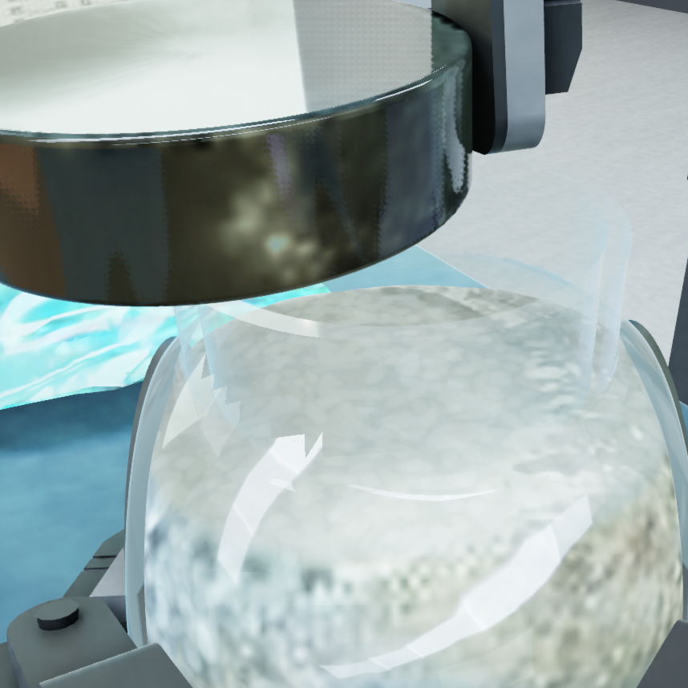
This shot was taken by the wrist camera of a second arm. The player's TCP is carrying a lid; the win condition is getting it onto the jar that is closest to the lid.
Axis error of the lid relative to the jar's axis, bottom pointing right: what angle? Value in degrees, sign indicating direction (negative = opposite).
+0.6
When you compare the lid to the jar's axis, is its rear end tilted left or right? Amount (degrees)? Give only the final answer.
0.6° left
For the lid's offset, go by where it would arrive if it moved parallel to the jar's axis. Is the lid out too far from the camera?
Yes
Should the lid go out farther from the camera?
No
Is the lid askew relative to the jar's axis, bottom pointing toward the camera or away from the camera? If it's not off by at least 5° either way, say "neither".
neither
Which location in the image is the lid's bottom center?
[221, 181]
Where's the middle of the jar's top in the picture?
[397, 219]
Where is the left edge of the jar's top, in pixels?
[160, 236]
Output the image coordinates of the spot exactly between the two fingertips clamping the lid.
[220, 169]
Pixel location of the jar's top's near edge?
[433, 341]
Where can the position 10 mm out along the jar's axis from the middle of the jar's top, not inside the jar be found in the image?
[394, 144]
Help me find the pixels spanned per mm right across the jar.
7.6
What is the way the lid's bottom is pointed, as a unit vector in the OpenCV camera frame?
[0.03, 0.83, 0.56]
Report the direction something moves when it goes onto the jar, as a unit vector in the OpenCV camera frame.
[0.02, 0.84, 0.55]
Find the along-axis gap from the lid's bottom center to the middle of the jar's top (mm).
4.8
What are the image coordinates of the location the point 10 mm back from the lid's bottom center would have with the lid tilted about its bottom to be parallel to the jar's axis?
[210, 105]
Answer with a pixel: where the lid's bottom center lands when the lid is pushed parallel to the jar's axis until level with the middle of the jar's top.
[226, 215]
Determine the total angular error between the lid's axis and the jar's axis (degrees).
0.9
